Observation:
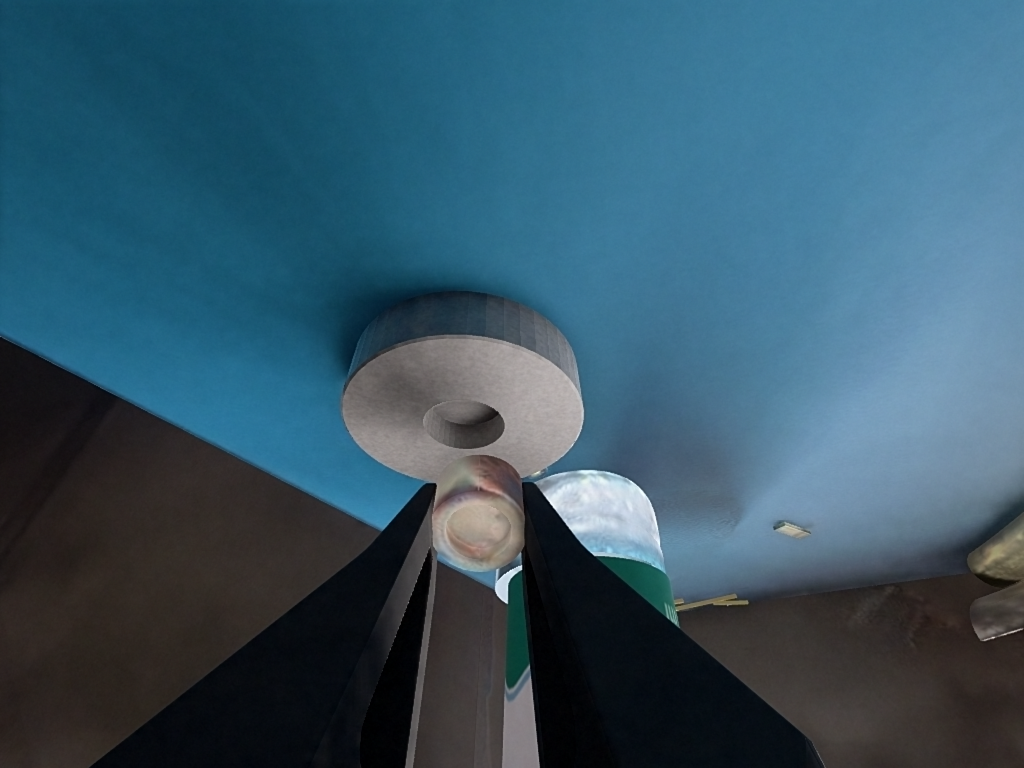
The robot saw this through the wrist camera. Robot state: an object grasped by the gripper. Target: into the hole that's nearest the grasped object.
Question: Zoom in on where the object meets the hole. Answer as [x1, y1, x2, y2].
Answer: [330, 380, 560, 610]
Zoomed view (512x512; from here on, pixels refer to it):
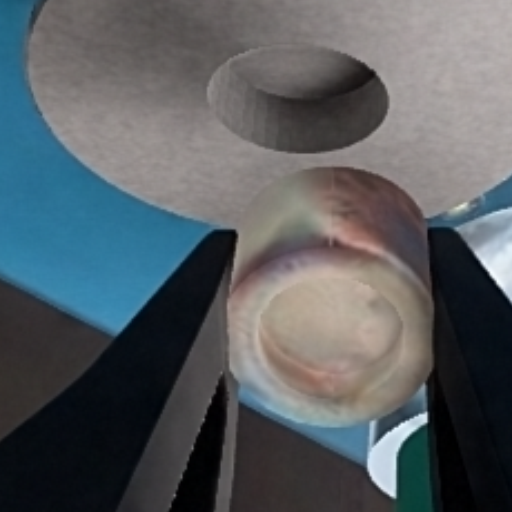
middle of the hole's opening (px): [298, 102]
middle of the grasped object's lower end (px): [333, 246]
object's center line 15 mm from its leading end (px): [329, 339]
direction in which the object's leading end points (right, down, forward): [-0.03, -0.41, 0.91]
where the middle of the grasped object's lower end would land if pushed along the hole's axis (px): [338, 106]
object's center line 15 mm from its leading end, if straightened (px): [328, 375]
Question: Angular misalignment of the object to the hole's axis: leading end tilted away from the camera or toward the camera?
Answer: away
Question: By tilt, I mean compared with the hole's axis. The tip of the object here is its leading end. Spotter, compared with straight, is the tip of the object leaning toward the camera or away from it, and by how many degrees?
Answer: Away from the camera, 23°
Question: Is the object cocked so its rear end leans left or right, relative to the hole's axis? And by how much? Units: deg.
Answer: left, 1°
